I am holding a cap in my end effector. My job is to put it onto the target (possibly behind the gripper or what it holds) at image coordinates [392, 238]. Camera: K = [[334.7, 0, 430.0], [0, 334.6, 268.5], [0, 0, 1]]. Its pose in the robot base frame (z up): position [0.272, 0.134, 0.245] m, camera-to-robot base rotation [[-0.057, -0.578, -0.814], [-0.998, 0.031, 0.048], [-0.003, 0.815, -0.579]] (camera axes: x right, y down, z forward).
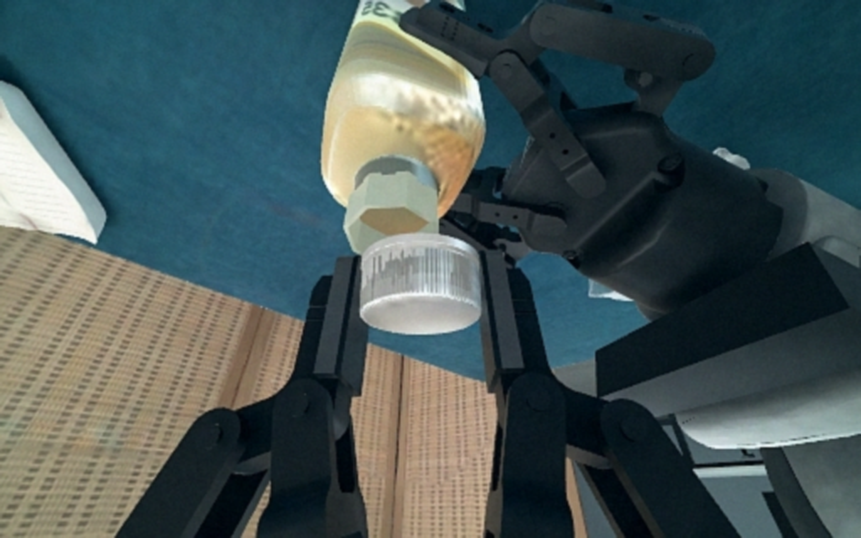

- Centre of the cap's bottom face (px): (421, 264)
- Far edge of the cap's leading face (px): (417, 287)
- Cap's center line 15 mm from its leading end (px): (420, 309)
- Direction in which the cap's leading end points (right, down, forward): [-0.01, -0.89, 0.45]
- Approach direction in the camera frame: [0.00, -0.82, 0.58]

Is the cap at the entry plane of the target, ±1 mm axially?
No
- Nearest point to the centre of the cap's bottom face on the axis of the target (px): (390, 258)

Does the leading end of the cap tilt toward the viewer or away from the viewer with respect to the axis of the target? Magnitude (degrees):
Toward, 9 deg

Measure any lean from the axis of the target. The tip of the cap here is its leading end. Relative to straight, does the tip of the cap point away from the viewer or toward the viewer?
toward

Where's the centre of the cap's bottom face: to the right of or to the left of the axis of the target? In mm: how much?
Right, 10 mm

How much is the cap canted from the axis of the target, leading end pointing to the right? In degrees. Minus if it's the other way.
-2

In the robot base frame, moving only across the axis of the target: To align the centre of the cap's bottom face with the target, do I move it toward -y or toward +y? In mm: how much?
+y, 9 mm

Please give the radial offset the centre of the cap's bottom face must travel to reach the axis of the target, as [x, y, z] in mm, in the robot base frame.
[3.7, 9.1, 0.0]

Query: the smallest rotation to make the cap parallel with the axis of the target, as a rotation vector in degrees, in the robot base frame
[0, 9, 0]

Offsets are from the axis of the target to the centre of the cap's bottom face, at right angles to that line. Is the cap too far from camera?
Yes

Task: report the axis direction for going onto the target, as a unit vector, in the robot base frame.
[0.00, 0.00, -1.00]
